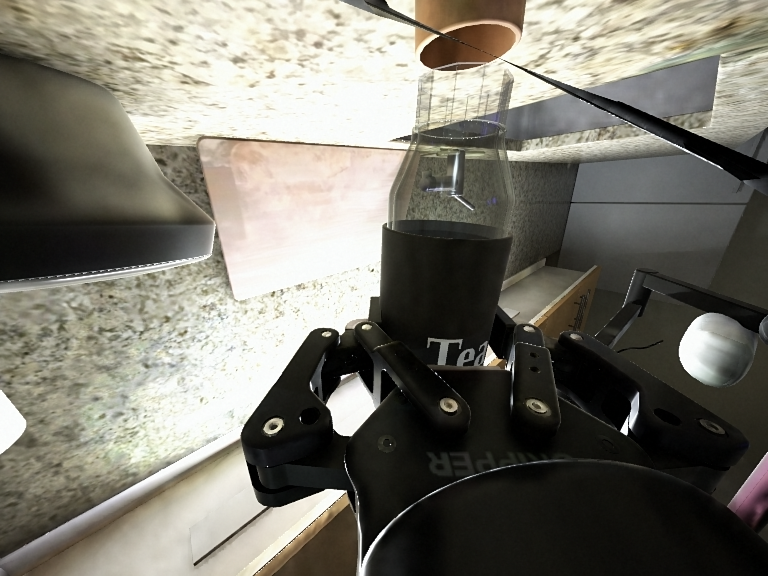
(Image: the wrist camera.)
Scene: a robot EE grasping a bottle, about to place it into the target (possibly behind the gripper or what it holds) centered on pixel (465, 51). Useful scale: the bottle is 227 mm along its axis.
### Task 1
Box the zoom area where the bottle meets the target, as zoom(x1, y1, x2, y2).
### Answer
zoom(290, 0, 720, 430)
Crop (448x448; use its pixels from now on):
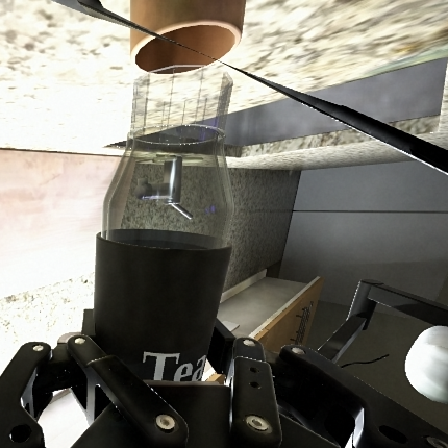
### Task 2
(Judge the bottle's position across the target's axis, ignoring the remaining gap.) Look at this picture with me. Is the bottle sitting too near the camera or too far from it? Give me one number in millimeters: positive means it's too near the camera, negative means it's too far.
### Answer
+13 mm
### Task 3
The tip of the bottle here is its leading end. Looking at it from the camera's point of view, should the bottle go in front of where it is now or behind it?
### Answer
behind
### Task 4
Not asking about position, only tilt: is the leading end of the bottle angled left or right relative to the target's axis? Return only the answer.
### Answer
Right
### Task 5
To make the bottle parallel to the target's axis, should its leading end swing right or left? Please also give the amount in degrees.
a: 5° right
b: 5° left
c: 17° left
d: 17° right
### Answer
b
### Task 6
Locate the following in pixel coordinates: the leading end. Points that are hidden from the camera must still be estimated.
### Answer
(180, 86)
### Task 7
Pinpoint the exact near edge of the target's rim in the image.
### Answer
(184, 26)
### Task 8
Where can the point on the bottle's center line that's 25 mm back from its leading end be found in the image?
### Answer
(172, 153)
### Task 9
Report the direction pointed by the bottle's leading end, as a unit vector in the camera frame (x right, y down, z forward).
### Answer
[0.04, -0.93, -0.38]
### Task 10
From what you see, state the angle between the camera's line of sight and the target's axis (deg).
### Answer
70
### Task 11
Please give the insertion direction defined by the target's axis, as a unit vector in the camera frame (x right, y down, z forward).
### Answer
[-0.05, -0.93, -0.37]
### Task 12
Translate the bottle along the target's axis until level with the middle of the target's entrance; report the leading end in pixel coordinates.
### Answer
(183, 38)
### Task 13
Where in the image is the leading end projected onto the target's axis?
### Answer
(180, 96)
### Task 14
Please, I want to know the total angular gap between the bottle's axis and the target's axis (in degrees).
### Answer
5
